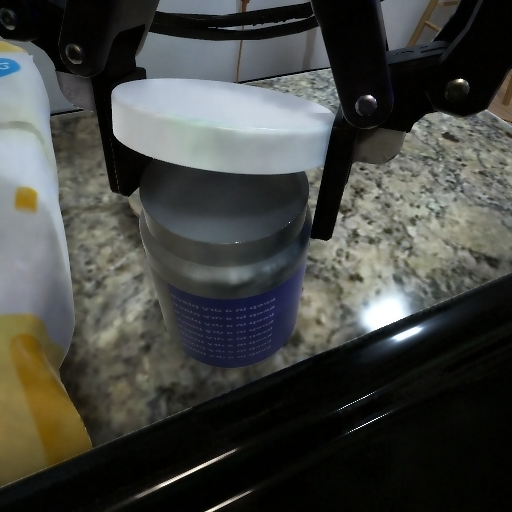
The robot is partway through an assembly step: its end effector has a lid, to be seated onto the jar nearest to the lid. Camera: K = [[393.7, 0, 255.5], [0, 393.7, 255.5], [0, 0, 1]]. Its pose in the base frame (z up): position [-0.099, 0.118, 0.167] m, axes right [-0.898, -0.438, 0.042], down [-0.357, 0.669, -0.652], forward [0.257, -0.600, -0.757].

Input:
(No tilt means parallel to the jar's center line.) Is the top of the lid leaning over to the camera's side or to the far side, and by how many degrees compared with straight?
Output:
To the far side, 18 degrees.

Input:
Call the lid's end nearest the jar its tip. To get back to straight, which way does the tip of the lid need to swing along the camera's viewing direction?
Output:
Away from the camera

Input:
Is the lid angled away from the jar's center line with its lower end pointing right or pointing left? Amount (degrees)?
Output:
Left, 6 degrees

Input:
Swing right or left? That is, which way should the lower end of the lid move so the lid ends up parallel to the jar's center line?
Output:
Right

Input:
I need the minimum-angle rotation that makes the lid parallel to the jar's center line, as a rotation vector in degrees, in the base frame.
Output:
[-18, -3, 0]

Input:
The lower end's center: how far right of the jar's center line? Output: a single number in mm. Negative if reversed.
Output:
0.5

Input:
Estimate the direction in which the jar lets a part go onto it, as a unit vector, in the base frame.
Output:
[0.00, 0.00, -1.00]

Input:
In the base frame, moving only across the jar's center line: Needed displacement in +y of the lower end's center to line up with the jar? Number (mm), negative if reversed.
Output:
-0.2

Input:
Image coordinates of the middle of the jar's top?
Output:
(225, 180)

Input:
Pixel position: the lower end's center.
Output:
(225, 136)

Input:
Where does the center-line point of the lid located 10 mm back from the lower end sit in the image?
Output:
(228, 102)

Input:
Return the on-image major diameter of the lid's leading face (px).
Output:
218 px

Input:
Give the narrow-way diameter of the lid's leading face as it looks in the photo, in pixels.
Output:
60 px

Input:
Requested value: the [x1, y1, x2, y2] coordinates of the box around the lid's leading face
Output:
[113, 110, 330, 176]

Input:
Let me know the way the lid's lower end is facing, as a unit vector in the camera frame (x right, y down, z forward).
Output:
[-0.13, 0.85, 0.51]

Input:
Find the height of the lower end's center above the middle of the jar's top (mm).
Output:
17.2 mm

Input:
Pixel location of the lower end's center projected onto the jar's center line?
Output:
(224, 136)

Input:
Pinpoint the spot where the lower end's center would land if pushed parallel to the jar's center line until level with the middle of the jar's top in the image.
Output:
(226, 181)
